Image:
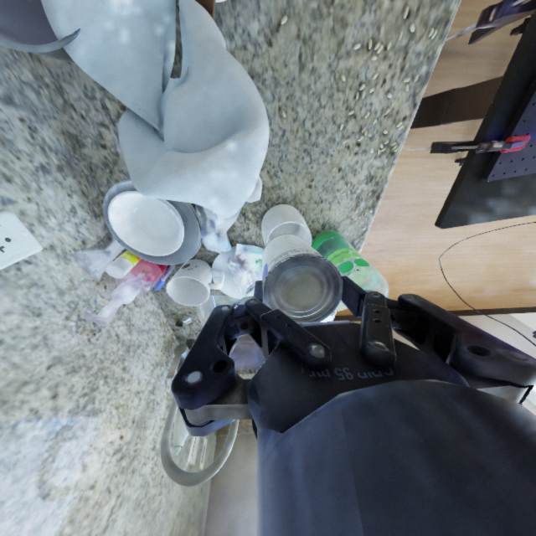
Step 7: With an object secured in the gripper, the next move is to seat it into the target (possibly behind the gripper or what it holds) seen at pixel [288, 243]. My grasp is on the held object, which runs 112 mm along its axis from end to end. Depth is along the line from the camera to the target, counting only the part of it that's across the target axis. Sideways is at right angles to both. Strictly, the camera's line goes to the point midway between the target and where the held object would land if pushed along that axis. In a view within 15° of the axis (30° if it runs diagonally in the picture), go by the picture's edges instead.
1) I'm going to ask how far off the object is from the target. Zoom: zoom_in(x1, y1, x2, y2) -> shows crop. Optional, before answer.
zoom_in(190, 170, 390, 370)
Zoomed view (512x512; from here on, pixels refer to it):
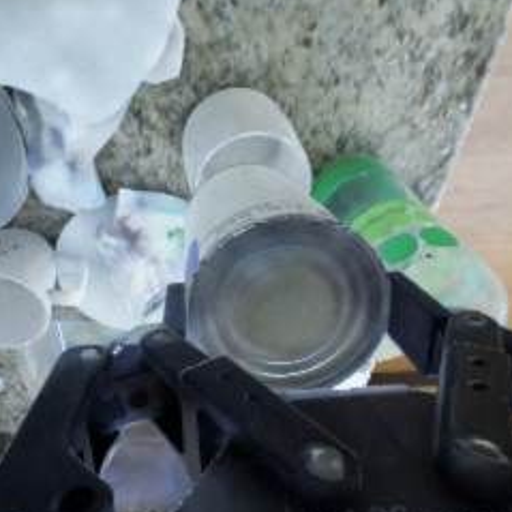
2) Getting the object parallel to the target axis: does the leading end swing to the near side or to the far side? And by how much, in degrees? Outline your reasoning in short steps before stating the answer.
Leading end at (246,225)
50 mm back along its center line: (259,254)
If it were straight, that would be at (262,277)
The difference has a component of 20.3 px to the near side
At about 1.55 px/mm, that's 20.3 / 1.55 = 13.1 mm
Its tail end leans asin(13.1 / 50) = 15° that way, so its leading end points to the far side
=> 15° to the near side
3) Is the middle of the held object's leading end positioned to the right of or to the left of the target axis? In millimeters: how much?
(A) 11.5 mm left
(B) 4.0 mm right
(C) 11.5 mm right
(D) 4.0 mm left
A
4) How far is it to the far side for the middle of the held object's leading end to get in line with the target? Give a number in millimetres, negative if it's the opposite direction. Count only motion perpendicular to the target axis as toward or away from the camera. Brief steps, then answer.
Leading end at (246,225), target at (252,188)
Gap along the axis ≈ 64.1 mm
Pushed straight in, it lands at (232,178)
Its miss has a component of 16.5 px to the near side
Scale that way ≈ 1.21 px/mm
Offset = 16.5 / 1.21 = 13.6 mm
=> 13.6
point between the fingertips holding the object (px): (278,289)
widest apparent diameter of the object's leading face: 125 px
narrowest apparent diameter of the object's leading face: 117 px
